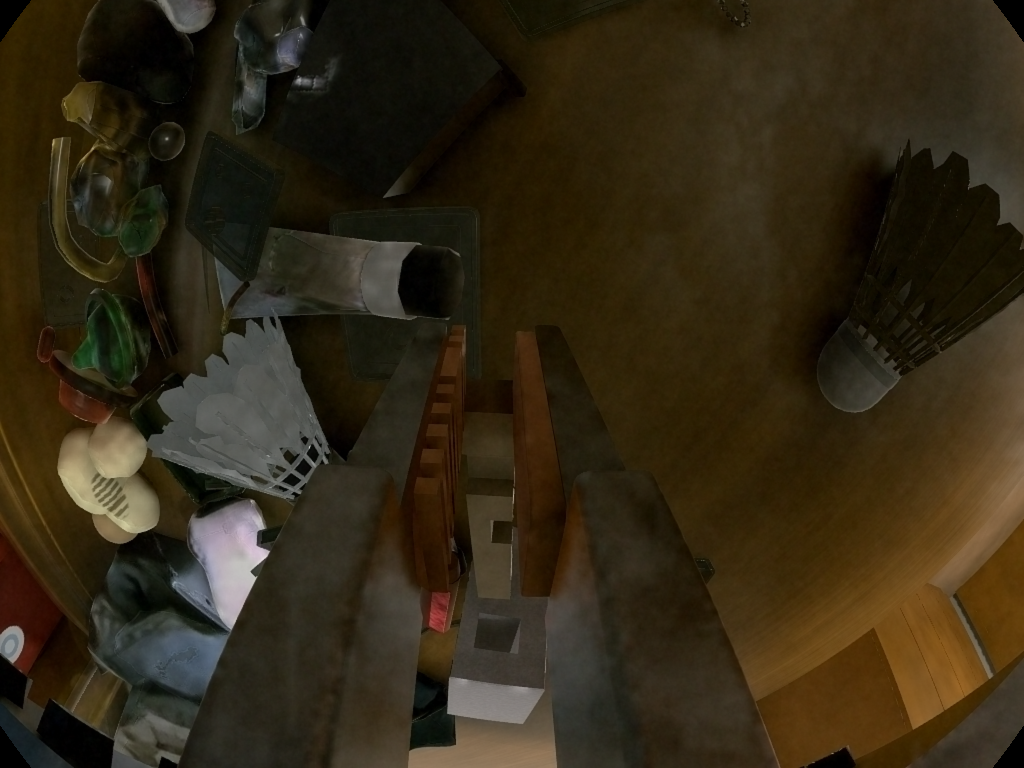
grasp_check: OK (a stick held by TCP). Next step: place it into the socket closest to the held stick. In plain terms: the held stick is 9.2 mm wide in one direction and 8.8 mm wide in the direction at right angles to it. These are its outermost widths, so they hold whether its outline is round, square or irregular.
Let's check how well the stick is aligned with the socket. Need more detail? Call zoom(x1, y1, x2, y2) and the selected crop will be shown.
zoom(400, 500, 610, 710)
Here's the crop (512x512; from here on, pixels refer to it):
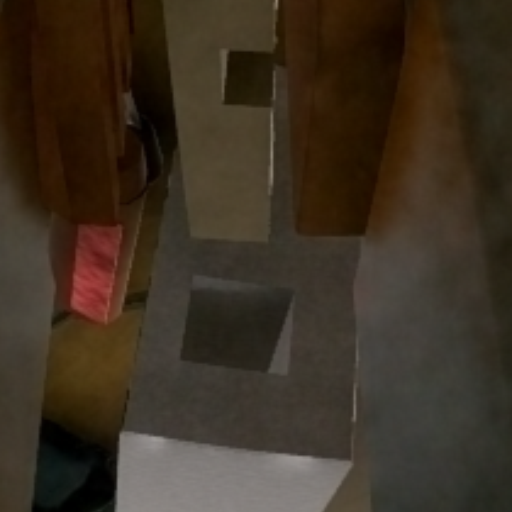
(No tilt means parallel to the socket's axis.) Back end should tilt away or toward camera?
away
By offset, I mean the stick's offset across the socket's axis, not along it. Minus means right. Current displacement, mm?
4.1 mm
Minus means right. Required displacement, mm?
-4.1 mm
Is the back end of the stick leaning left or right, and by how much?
Left, 5°
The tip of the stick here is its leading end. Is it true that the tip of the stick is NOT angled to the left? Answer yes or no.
yes
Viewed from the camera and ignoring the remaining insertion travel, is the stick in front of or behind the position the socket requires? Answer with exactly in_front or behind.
behind
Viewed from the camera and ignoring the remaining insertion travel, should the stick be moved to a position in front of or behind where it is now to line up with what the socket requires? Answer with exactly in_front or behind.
in_front
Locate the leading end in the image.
(231, 207)
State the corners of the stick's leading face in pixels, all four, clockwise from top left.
(197, 173), (272, 178), (267, 242), (190, 237)
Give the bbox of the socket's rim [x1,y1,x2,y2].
[179, 274, 295, 375]
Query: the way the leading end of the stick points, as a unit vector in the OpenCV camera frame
[-0.02, 0.79, 0.61]
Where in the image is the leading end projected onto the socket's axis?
(257, 250)
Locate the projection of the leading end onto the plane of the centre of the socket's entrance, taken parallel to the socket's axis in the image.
(216, 285)
